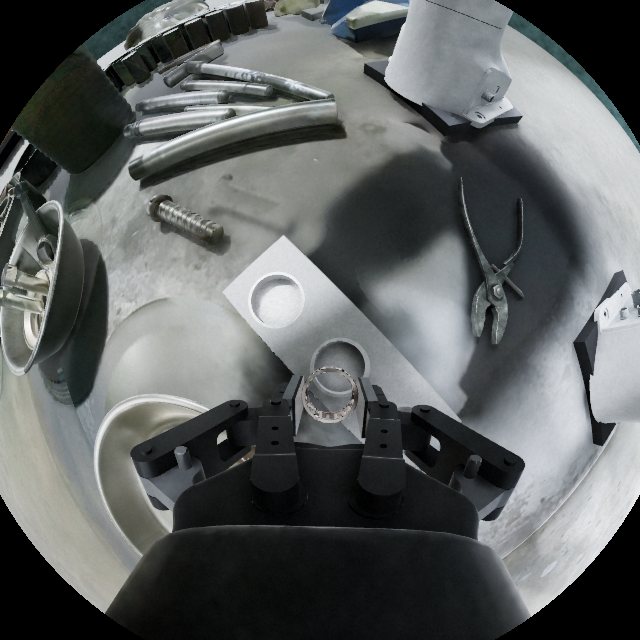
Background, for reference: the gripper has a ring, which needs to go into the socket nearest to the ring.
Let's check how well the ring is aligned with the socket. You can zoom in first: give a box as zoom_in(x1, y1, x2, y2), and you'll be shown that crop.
zoom_in(230, 290, 400, 460)
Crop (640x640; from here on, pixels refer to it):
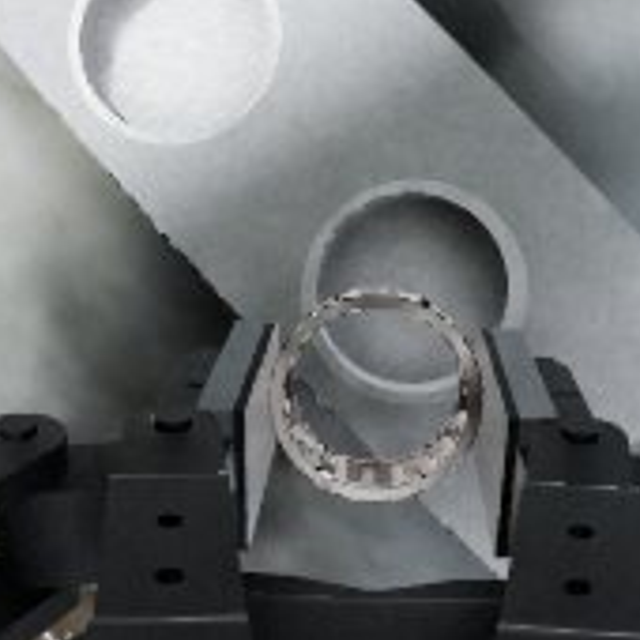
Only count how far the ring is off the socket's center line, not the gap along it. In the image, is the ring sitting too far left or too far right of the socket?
Left
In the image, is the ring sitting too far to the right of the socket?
No
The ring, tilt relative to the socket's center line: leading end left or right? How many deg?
0 degrees
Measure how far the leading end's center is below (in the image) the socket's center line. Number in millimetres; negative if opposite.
14.7
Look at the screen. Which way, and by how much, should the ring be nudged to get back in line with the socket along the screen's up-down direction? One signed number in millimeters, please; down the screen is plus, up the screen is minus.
-14.7 mm
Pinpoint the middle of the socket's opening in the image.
(415, 292)
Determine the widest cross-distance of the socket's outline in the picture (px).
204 px
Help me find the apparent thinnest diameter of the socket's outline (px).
201 px
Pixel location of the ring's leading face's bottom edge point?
(375, 474)
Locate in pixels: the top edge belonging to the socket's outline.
(415, 190)
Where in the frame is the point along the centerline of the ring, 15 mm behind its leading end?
(376, 397)
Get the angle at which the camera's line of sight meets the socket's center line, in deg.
5 degrees
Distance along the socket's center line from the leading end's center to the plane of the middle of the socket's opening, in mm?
Can't tell exactly when looking along the axis: probably 3 to 22 mm. A side view would settle it.
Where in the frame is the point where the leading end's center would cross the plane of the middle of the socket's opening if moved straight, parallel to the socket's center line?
(375, 370)
